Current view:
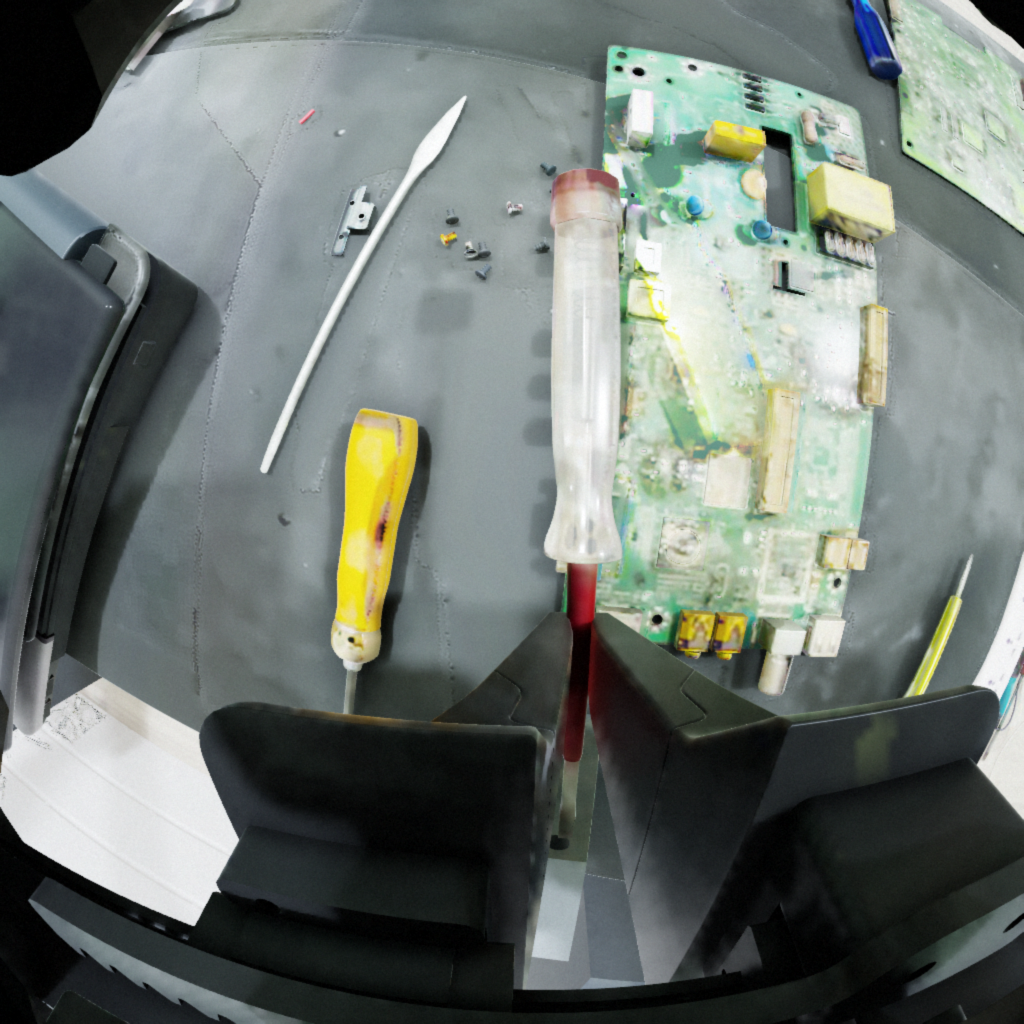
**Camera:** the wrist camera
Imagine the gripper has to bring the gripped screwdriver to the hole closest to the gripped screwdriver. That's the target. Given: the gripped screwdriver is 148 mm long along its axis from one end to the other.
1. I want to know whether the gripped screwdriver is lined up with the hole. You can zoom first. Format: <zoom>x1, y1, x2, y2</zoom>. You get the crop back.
<zoom>470, 750, 650, 930</zoom>
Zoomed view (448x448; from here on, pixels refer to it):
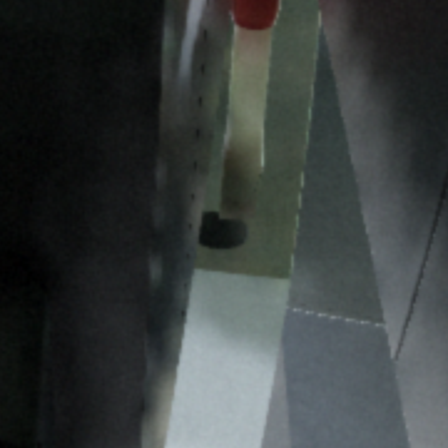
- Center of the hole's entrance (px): (217, 230)
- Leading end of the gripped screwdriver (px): (236, 217)
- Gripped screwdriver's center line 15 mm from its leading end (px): (248, 90)
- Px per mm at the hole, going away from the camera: 6.9
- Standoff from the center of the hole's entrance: 1.8 mm
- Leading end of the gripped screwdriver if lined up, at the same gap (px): (219, 216)
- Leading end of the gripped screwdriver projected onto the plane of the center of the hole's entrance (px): (235, 231)
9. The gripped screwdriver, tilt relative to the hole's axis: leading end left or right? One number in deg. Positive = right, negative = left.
1
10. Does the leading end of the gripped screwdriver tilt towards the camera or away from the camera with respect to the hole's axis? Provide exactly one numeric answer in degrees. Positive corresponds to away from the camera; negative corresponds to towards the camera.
-5
